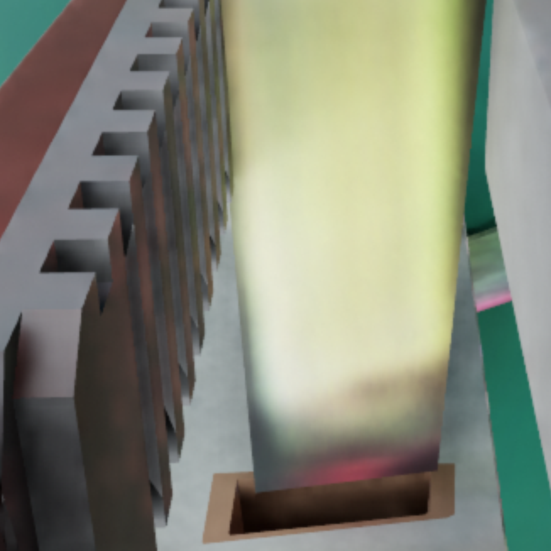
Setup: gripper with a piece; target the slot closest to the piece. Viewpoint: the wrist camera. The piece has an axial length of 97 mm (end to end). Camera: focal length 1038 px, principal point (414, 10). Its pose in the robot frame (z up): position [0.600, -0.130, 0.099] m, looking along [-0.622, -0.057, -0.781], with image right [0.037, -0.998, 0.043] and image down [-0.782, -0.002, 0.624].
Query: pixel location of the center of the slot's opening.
(332, 502)
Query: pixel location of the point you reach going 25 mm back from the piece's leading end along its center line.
(347, 288)
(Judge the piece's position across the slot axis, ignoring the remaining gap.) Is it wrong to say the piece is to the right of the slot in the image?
No
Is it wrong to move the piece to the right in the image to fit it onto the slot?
Yes
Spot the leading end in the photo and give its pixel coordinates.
(348, 467)
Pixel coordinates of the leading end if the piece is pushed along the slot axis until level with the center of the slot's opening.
(348, 475)
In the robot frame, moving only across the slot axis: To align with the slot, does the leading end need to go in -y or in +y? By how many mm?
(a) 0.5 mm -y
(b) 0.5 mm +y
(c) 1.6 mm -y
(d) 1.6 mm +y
d
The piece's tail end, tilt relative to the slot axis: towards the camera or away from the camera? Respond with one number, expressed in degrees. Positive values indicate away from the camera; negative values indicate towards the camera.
7
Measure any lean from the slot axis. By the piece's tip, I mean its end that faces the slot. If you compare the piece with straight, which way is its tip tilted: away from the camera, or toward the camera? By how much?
Toward the camera, 7 degrees
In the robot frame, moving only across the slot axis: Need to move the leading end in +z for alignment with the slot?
yes
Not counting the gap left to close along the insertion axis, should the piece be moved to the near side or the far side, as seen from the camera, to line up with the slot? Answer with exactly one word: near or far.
near
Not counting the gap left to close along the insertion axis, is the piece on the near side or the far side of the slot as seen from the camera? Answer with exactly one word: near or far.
far
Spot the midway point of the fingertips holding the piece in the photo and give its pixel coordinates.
(358, 62)
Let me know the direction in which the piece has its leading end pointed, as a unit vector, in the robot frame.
[-0.99, 0.00, 0.12]
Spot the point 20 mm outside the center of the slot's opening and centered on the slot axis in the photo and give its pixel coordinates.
(329, 388)
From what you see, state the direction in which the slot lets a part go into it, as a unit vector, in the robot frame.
[-1.00, 0.00, 0.00]
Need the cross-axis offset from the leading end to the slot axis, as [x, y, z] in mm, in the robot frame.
[0.0, 1.6, 2.7]
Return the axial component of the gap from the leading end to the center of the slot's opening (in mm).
1.5 mm
